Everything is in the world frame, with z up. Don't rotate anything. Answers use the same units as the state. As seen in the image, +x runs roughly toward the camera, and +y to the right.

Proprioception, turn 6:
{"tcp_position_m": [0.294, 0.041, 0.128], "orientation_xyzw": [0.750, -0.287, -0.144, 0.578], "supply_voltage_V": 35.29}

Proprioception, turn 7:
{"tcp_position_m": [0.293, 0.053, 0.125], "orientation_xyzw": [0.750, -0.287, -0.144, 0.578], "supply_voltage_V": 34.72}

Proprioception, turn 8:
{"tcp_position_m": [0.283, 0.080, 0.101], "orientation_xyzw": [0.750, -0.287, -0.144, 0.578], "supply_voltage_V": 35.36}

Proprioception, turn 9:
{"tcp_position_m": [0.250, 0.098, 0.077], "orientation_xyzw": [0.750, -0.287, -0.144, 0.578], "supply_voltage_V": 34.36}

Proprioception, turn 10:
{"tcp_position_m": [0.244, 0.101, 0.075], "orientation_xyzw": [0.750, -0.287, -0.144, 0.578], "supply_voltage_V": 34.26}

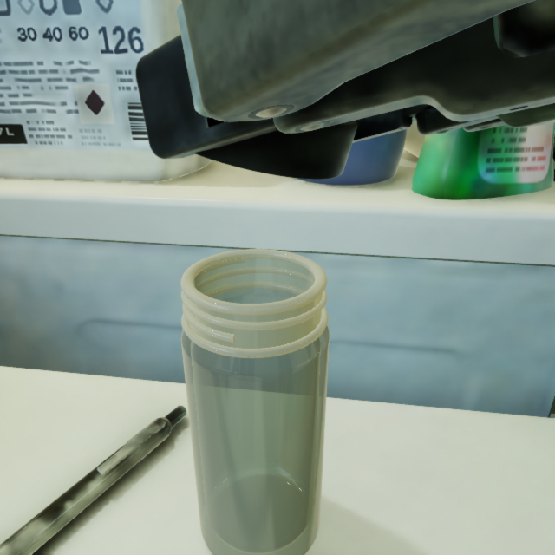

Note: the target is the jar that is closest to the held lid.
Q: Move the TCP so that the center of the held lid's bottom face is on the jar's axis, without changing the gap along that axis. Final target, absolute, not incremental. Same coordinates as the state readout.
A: [0.244, 0.101, 0.075]
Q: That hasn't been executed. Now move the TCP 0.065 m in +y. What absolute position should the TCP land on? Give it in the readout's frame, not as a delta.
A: [0.244, 0.166, 0.075]
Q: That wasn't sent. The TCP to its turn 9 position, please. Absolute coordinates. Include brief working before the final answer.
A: Now at [0.244, 0.101, 0.075]
Move by [0.006, -0.003, 0.002]
x: 0.244 + 0.006 = 0.250
y: 0.101 - 0.003 = 0.098
z: 0.075 + 0.002 = 0.077
=> [0.250, 0.098, 0.077]
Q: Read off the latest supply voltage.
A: 34.26 V
